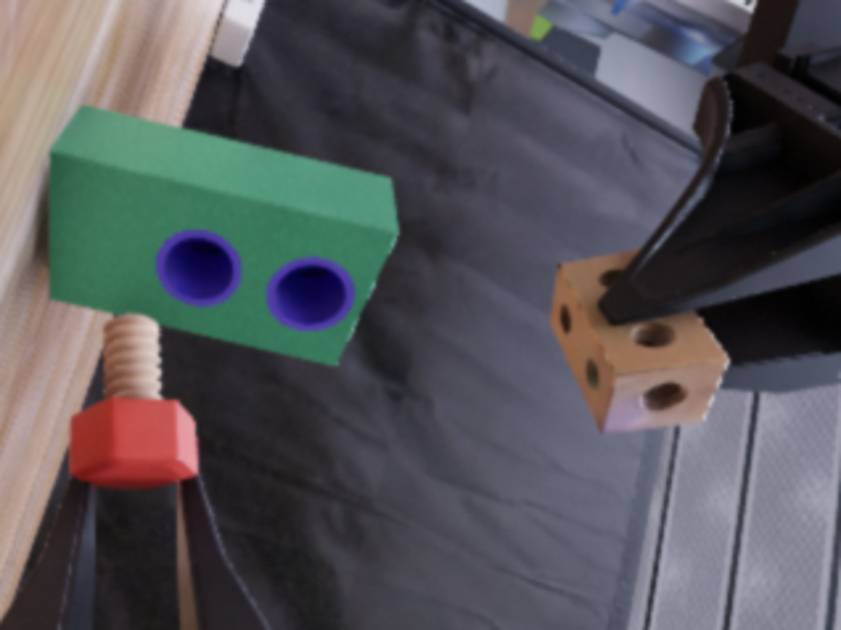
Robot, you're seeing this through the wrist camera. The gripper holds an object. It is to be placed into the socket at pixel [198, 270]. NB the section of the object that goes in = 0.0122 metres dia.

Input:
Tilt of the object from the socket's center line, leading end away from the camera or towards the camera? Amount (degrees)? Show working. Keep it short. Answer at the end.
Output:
If it were straight, the object would be seen about 40° from end-on
It's seen about 62° from end-on
Its rear end leans 62 - 40 = 22° away from the camera, so its leading end points towards the camera
Answer: towards, 22 deg
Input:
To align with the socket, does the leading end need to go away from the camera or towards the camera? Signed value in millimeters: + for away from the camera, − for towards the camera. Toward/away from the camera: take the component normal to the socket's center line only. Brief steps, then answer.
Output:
Leading end at (131, 325), socket at (198, 270)
Gap along the axis ≈ 22.2 mm
Pushed straight in, it lands at (150, 269)
Its miss has a component of 14.7 px away from the camera
Scale that way ≈ 3.56 px/mm
Offset = 14.7 / 3.56 = 4.1 mm
Answer: -4.1
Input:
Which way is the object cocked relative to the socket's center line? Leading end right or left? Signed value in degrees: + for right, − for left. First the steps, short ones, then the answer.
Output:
Leading end at (131, 325)
30 mm back along its center line: (134, 457)
If it were straight, that would be at (96, 422)
The difference has a component of 46.6 px right
At about 5.16 px/mm, that's 46.6 / 5.16 = 9.0 mm
Its rear end leans asin(9.0 / 30) = 17° that way, so its leading end points left
Answer: -17
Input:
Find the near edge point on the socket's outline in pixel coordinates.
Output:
(208, 240)
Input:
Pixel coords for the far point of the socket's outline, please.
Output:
(189, 297)
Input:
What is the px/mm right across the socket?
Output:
4.2
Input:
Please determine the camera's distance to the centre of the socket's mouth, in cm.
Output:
15.4 cm
